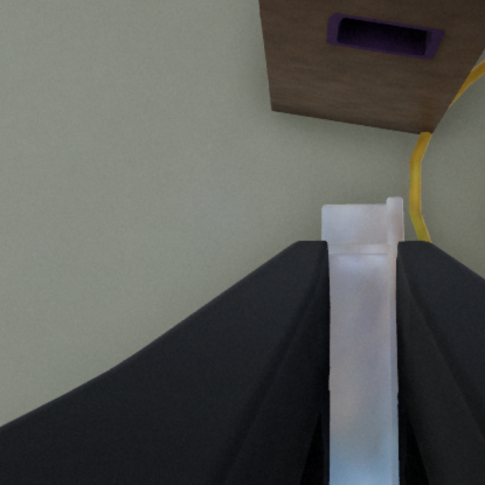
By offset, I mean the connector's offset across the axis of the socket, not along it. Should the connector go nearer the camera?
Yes

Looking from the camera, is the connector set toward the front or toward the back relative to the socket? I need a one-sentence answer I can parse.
It is set toward the back.

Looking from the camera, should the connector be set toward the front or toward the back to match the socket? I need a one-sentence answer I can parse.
It should be set toward the front.

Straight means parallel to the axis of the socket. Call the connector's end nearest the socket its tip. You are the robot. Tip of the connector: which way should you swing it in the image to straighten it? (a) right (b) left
a
